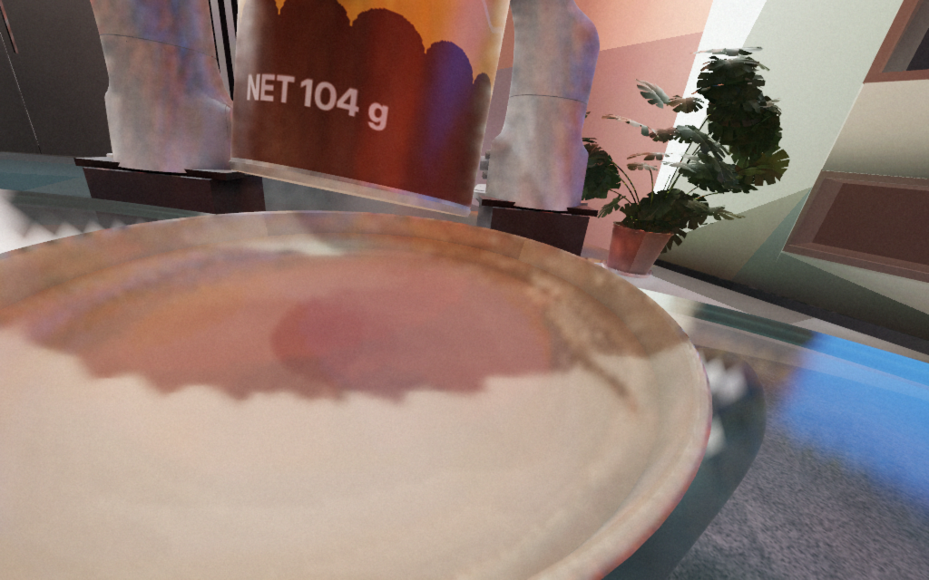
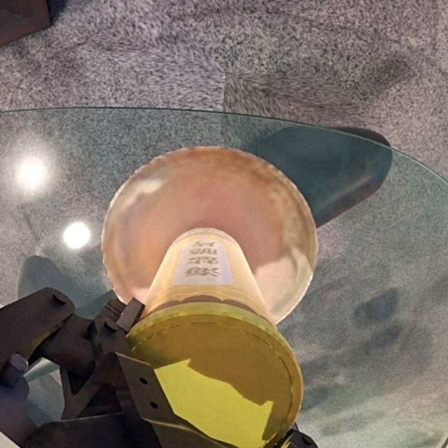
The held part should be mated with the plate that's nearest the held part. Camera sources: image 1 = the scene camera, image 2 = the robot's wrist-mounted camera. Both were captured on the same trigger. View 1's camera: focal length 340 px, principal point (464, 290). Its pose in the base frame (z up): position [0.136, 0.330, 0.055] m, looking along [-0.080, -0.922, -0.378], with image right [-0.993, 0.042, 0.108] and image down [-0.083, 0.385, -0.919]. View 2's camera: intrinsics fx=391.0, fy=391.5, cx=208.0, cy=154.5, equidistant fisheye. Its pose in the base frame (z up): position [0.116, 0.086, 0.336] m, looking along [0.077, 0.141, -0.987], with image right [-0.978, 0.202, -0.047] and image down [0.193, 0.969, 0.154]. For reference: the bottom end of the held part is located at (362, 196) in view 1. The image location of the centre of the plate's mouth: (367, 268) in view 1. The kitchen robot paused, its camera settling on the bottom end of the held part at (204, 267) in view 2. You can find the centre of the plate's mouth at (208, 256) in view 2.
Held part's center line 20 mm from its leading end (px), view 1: (370, 128)
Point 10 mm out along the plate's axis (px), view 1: (367, 239)
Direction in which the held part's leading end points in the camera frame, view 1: [-0.19, 0.96, 0.20]
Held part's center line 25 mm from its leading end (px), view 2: (204, 275)
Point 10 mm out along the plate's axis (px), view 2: (207, 260)
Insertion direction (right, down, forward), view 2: [0.05, -0.15, 0.99]
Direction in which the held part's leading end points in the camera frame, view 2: [-0.01, 0.04, 1.00]
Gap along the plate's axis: 2.4 cm
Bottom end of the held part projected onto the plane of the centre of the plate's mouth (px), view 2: (206, 256)
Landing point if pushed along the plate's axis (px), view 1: (362, 267)
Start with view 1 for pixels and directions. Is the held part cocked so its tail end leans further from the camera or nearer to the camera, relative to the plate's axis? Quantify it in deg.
9 degrees further
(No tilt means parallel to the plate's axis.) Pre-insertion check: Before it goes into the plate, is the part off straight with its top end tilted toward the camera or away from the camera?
Its top end is tilted 9° away from the camera.
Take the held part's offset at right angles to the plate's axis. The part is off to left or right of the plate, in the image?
Left
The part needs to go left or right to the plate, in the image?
Right
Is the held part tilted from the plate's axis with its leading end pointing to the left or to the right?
Left
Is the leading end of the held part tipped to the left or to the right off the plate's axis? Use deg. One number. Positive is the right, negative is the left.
-7
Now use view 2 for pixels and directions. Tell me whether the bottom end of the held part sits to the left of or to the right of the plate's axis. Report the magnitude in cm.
0.2 cm left
